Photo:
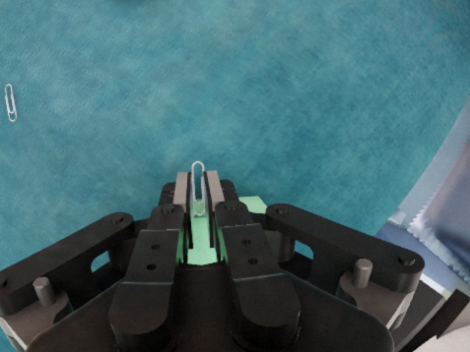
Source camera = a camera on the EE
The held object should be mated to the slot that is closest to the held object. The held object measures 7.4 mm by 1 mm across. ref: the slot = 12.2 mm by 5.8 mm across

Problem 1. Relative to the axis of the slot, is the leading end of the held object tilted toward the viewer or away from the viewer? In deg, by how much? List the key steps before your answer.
If it were straight, the held object would be seen about 73° from end-on
It's seen about 77° from end-on
Its rear end leans 77 - 73 = 4° away from the viewer, so its leading end points toward the viewer
So: Toward, 4 deg
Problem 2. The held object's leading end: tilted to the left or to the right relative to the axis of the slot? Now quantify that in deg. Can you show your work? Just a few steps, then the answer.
Leading end at [199, 215]
20 mm back along its center line: [197, 176]
If it were straight, that would be at [198, 177]
The difference has a component of 0.5 px to the left
At about 1.98 px/mm, that's 0.5 / 1.98 = 0.3 mm
Its rear end leans asin(0.3 / 20) = 1° that way, so its leading end points to the right
So: Right, 1 deg
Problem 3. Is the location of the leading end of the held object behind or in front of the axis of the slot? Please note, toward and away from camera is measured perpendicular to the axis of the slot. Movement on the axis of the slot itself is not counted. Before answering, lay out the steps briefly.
Leading end at [199, 215], slot at [202, 213]
Gap along the axis ≈ 1.9 mm
Pushed straight in, it lands at [199, 218]
Its miss has a component of 4.6 px toward the viewer
Scale that way ≈ 0.55 px/mm
Offset = 4.6 / 0.55 = 8.4 mm
So: In front
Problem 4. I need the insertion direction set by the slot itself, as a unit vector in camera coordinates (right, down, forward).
[0.04, 1.00, 0.02]
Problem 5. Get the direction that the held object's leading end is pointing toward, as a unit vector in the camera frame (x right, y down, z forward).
[0.06, 1.00, -0.05]
